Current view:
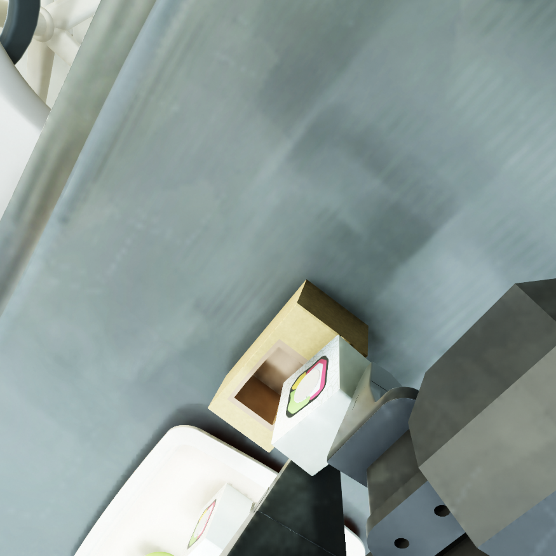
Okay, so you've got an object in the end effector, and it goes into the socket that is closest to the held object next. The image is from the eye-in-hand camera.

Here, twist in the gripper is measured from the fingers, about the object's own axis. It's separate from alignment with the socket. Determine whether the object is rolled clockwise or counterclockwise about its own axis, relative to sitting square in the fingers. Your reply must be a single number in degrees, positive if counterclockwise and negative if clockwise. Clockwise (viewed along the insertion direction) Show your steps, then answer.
Across its leading end, its midline runs from [310, 359] to [343, 387]
Square in the fingers, that would run from [308, 361] to [345, 385]
So it's rolled about 8° clockwise
=> -8
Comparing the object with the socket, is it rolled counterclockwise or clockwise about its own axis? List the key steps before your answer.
Across its leading end, its midline runs from [310, 359] to [343, 387]
Matched to the socket, that would run from [308, 360] to [345, 385]
So it's rolled about 6° clockwise
=> Clockwise
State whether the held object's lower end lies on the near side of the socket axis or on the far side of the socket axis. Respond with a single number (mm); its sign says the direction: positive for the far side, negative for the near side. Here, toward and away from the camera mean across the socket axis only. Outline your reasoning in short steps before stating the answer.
Leading end at [327, 373], socket at [275, 387]
Gap along the axis ≈ 3.5 mm
Pushed straight in, it lands at [327, 368]
Its miss has a component of 33.8 px to the near side
Scale that way ≈ 1.7 px/mm
Offset = 33.8 / 1.7 = 19.9 mm
=> -19.9
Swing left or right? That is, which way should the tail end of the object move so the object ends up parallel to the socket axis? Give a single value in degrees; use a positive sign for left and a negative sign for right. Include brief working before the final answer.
Leading end at [327, 373]
30 mm back along its center line: [325, 420]
If it were straight, that would be at [318, 420]
The difference has a component of 6.4 px right
At about 2.59 px/mm, that's 6.4 / 2.59 = 2.5 mm
Its tail end leans asin(2.5 / 30) = 5° that way, so its leading end points left
=> 5
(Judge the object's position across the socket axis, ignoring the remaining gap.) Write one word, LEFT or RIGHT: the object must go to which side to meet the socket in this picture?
LEFT
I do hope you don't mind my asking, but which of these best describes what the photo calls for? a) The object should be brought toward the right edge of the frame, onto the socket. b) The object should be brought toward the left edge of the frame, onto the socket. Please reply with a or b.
b
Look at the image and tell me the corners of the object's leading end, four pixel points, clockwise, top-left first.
[283, 382], [338, 333], [372, 363], [316, 409]
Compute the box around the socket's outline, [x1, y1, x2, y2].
[233, 345, 320, 425]
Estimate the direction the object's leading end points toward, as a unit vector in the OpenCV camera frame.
[0.10, -0.32, 0.94]
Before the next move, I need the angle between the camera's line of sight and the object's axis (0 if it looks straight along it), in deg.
36°
